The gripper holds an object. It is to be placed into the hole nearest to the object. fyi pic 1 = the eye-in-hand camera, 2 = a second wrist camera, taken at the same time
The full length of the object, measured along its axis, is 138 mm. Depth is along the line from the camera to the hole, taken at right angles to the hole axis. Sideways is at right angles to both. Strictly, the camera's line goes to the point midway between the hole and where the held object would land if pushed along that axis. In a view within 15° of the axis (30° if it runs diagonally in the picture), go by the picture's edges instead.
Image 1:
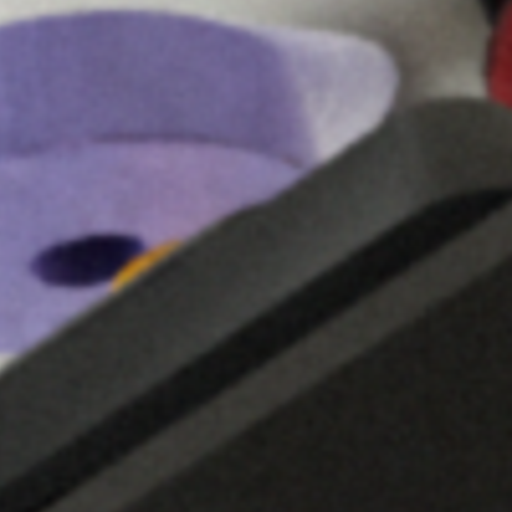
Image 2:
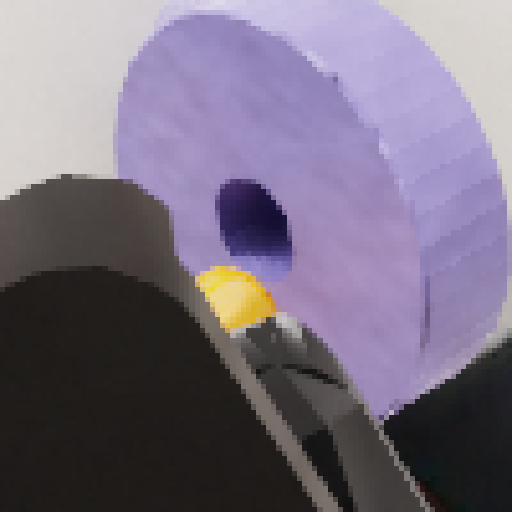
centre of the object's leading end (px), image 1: (155, 263)
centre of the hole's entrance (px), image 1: (91, 261)
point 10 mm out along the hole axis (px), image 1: (103, 346)
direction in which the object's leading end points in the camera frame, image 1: [-0.44, -0.80, 0.41]
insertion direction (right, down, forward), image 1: [-0.17, -0.88, 0.44]
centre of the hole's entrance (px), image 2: (254, 230)
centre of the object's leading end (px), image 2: (255, 298)
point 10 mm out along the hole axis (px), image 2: (191, 260)
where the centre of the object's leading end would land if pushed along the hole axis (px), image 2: (274, 289)
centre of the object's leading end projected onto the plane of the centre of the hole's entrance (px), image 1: (151, 239)
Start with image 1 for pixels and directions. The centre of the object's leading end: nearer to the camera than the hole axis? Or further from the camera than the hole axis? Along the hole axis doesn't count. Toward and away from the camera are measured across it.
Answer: nearer
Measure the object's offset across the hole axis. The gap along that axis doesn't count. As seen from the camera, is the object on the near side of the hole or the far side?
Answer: near
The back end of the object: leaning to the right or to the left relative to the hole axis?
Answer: right
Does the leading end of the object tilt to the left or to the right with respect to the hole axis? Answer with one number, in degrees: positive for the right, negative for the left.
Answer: -16
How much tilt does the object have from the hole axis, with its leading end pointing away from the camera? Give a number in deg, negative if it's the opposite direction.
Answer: 1
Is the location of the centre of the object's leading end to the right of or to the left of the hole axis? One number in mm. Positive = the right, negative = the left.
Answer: 6.8
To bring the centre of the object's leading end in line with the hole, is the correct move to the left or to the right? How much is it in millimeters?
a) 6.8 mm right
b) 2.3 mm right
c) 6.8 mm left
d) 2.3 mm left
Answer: c
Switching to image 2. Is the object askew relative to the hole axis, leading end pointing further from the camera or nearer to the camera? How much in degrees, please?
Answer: nearer, 10°
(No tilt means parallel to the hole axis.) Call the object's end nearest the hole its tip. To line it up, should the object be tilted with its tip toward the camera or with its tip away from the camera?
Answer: Tilt it 10° with its tip away from the camera.
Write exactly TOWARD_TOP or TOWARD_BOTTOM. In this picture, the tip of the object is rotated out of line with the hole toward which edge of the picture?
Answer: TOWARD_TOP
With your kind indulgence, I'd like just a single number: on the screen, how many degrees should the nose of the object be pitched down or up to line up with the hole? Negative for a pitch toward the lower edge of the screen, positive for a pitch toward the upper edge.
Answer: -13°
